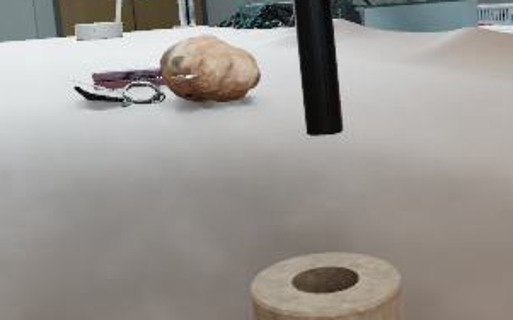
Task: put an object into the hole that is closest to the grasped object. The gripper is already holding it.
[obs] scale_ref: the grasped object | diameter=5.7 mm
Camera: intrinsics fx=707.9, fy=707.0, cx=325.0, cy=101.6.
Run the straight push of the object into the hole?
Yes. It's lined up and straight, so guide it straight in.

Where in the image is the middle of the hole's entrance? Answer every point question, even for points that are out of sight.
(325, 279)

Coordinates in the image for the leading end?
(325, 131)

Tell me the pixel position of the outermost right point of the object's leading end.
(343, 129)

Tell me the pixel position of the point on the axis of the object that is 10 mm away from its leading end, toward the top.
(318, 68)

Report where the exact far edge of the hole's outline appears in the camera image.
(324, 266)

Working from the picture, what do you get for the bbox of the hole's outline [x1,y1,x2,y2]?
[292, 266, 359, 293]

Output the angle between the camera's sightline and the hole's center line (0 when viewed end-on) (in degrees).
67

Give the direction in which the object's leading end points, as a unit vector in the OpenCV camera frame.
[0.10, 0.98, 0.17]

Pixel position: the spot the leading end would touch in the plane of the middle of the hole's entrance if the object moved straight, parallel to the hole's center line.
(335, 280)

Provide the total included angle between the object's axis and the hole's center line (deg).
2
